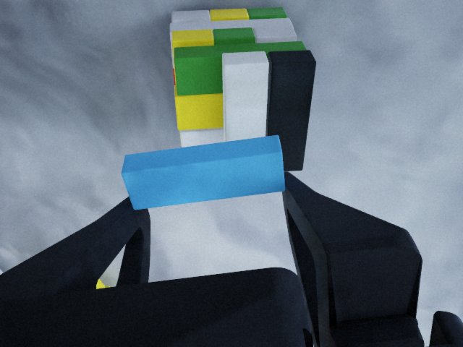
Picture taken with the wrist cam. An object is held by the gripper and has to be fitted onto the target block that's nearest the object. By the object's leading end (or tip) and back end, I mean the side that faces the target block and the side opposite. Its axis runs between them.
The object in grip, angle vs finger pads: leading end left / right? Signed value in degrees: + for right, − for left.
0.5

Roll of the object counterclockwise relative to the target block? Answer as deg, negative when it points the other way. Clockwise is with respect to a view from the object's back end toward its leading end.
6.5

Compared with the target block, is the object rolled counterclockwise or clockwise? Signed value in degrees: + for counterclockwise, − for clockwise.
6.5

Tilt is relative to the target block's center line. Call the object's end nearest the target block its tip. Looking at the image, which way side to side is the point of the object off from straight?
Right

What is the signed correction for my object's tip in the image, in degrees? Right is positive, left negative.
-3.4°

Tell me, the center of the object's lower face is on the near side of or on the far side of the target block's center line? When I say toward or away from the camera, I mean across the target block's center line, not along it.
Near side

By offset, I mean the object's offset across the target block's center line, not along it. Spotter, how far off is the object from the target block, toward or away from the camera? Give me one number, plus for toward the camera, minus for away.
+4 mm

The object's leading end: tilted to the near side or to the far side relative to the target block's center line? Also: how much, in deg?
Far side, 0.9°

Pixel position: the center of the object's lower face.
x=205, y=163

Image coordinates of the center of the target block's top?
x=199, y=112

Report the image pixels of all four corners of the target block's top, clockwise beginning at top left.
x=173, y=96, x=222, y=93, x=224, y=128, x=177, y=131

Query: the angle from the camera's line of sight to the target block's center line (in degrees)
32.3°

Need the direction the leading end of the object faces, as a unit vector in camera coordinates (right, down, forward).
[-0.04, -0.62, 0.78]

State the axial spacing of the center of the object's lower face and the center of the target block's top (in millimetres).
39 mm

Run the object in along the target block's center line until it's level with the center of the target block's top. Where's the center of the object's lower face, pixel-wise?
x=199, y=103
